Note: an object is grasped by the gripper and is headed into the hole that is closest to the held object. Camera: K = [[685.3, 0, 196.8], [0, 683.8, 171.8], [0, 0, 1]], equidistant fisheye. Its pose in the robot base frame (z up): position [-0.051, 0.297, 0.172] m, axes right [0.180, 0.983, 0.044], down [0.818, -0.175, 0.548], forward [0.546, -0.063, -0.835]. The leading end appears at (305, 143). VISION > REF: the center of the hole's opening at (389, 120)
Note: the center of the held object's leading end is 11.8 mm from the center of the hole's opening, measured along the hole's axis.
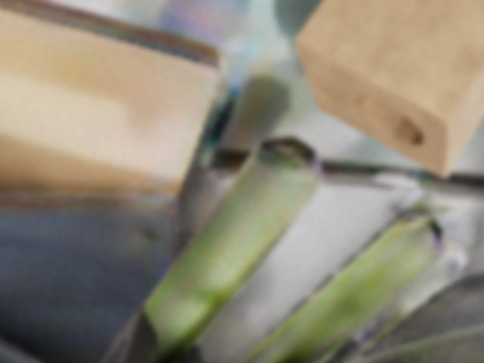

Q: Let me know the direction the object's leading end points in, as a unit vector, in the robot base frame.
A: [-0.64, 0.71, -0.30]
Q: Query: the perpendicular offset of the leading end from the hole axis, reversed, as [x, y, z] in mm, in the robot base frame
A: [0.6, 8.6, 11.3]
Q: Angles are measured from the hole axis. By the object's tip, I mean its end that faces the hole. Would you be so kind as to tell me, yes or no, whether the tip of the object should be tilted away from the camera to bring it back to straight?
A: Yes
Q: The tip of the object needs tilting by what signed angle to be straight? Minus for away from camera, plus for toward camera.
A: -15°
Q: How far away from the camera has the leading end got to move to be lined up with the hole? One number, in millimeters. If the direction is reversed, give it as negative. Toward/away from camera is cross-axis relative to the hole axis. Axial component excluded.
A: -8.1
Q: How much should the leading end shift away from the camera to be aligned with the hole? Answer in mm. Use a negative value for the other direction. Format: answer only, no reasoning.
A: -8.1
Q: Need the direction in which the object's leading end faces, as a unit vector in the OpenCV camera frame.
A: [0.57, -0.81, -0.14]
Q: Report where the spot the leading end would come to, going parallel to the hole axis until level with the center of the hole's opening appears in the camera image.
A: (336, 99)
